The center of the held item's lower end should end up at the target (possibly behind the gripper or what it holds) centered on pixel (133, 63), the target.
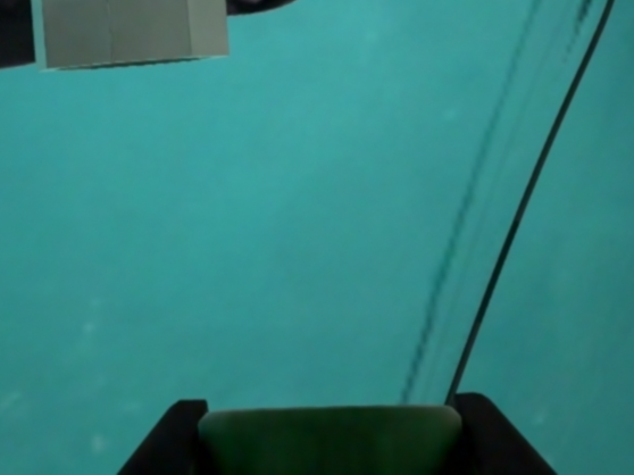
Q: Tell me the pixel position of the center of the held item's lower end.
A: [329, 407]

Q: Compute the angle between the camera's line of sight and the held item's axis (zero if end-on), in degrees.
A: 89°

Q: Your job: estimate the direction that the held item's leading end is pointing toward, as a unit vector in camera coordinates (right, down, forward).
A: [-0.02, -0.95, 0.30]

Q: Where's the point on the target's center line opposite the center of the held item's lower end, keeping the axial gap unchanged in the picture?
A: [159, 401]

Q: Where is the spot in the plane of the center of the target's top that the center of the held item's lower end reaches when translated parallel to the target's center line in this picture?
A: [299, 47]

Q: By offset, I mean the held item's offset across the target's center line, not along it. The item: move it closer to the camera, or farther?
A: Farther

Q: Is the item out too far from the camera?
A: No

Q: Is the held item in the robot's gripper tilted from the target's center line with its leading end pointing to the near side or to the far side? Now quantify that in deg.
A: far side, 15°

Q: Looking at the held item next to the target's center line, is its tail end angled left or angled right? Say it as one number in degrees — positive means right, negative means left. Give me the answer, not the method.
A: -5

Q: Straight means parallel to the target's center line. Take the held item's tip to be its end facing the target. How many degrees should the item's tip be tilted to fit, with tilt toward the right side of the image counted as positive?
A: -5°
